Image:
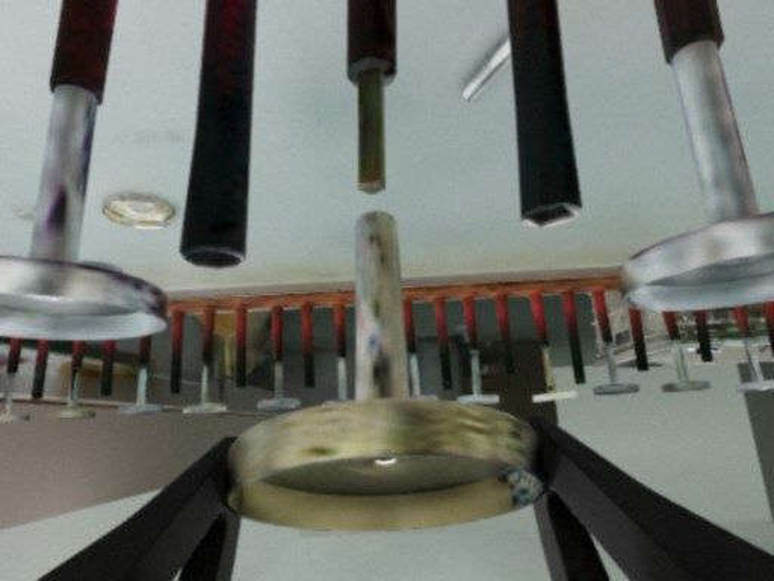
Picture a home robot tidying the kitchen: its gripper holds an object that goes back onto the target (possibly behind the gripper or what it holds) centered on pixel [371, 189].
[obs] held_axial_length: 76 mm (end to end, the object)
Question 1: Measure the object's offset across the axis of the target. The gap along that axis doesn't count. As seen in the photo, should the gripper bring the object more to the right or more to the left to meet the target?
It should bring it more to the left.

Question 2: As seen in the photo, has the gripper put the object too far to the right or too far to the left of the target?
It has put it too far to the right.

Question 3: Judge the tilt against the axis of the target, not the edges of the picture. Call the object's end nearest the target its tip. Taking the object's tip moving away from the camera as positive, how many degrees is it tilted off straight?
19.7°
